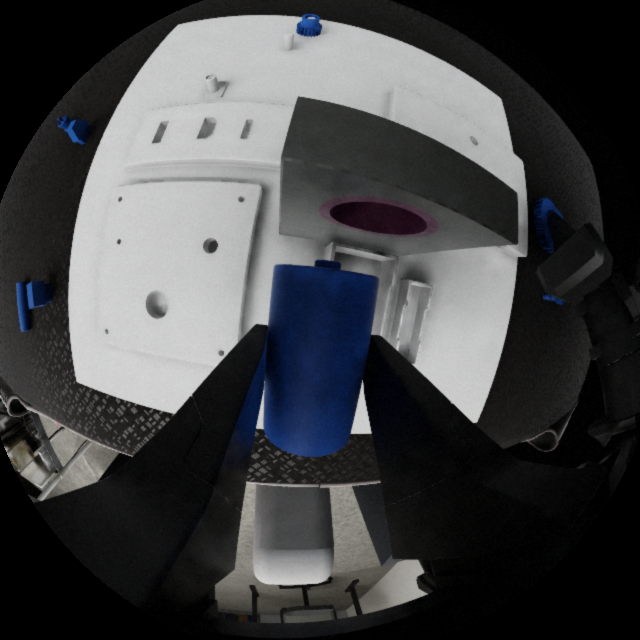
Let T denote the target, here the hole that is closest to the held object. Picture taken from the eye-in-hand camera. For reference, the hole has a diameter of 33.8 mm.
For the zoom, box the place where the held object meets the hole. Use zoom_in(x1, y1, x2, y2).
zoom_in(130, 110, 520, 500)
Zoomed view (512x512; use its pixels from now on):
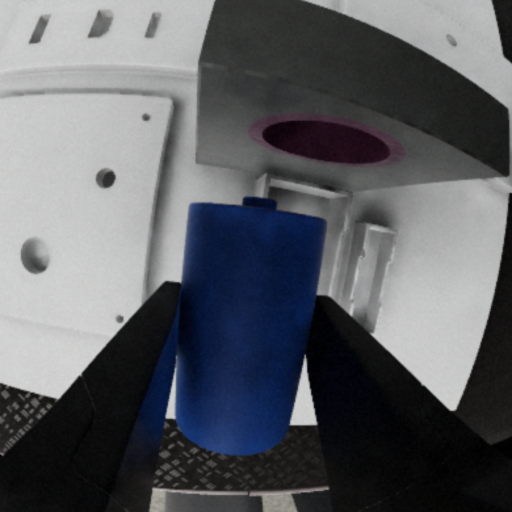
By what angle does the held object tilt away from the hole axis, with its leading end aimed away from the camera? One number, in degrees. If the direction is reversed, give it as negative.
-2
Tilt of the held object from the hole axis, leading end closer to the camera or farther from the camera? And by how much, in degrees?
closer, 2°
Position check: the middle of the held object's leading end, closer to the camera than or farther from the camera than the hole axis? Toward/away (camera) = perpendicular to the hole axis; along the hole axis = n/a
closer
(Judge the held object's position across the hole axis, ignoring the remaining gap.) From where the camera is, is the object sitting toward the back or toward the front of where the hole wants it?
front
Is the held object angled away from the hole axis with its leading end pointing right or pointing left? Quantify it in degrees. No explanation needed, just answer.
left, 1°
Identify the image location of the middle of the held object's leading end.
(260, 198)
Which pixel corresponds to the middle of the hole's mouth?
(325, 145)
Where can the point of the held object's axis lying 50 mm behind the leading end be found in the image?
(236, 387)
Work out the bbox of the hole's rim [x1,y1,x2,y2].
[262, 120, 390, 163]
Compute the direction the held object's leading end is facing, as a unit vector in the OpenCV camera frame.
[0.12, -0.98, -0.18]
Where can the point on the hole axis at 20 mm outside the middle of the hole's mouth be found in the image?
(315, 219)
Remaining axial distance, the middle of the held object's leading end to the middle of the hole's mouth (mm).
17.6 mm
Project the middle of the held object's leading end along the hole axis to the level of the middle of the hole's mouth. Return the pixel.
(270, 128)
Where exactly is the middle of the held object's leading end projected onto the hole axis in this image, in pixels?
(316, 210)
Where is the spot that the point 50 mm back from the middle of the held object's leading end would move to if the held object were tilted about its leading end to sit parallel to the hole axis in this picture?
(230, 389)
